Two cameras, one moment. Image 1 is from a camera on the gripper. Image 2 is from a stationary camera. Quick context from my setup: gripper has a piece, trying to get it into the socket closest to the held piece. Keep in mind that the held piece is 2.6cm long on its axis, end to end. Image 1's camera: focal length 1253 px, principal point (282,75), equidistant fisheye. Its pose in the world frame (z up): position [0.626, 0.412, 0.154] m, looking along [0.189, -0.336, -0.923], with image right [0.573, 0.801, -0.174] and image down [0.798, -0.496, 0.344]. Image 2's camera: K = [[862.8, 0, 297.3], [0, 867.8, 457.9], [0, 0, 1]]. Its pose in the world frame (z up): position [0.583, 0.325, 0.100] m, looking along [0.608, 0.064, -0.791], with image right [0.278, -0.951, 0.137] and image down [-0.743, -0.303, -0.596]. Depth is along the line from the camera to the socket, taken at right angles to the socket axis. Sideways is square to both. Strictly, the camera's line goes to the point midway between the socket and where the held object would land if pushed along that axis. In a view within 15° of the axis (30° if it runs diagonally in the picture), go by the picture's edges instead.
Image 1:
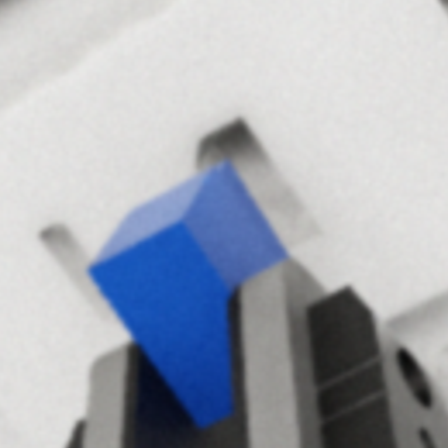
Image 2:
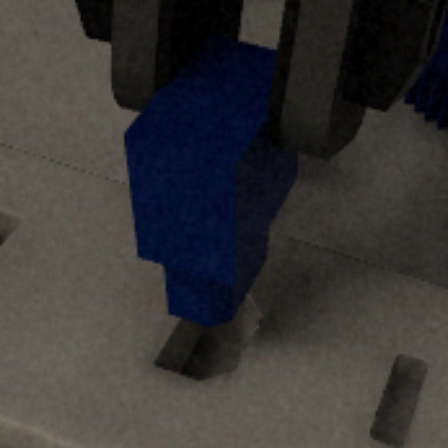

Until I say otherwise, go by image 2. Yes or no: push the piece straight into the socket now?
No. Tilt the piece's tail end 4.4 degrees right, pivoting on its leading end. Then push it straight in.
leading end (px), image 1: (237,230)
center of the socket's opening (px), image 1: (250,194)
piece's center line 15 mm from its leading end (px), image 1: (211,283)
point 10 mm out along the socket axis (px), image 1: (234,230)
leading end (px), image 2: (222,279)
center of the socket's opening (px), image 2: (214,330)
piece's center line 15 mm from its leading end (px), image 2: (220,182)
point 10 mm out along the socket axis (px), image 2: (218,274)
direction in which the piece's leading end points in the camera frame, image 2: [-0.06, 0.58, 0.82]
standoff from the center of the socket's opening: 9 mm
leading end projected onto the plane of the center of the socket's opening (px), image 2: (217,328)
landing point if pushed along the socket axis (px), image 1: (251,199)
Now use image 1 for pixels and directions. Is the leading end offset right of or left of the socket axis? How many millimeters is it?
0 mm
